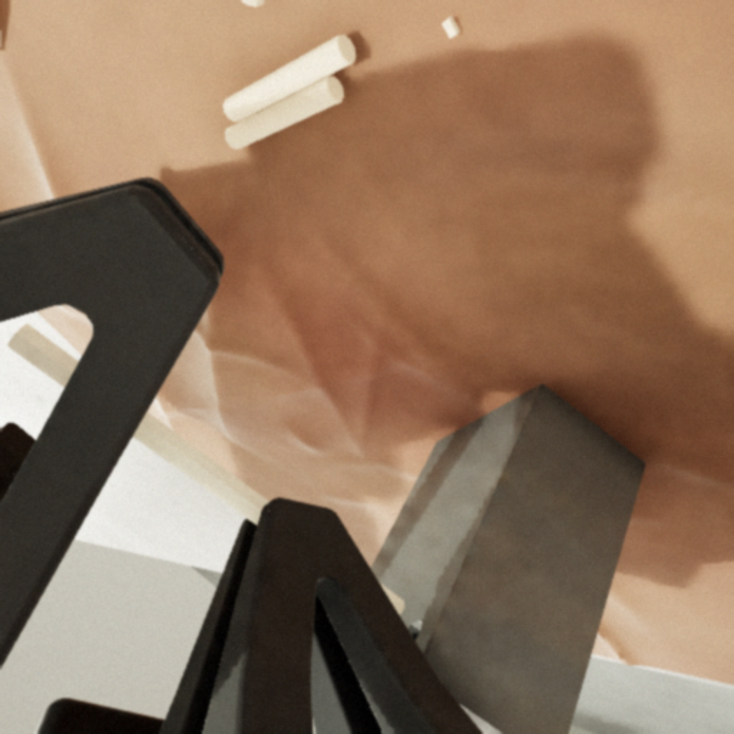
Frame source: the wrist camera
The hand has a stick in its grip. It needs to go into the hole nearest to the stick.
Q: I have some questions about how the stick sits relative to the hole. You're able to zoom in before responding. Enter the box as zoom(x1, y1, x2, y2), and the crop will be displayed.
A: zoom(340, 550, 490, 700)
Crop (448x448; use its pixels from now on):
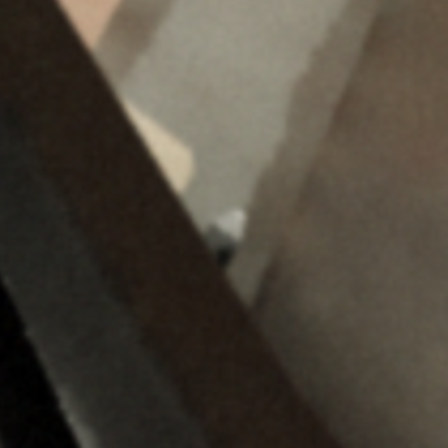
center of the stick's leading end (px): [168, 180]
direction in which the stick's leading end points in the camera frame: [0.72, 0.63, 0.29]
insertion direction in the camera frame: [0.80, 0.60, 0.10]
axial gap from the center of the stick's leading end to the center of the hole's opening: 5.1 mm
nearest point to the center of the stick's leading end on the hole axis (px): [148, 209]
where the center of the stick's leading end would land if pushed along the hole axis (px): [230, 224]

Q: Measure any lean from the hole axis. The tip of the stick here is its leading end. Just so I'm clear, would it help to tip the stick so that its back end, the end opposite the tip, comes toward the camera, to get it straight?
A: No
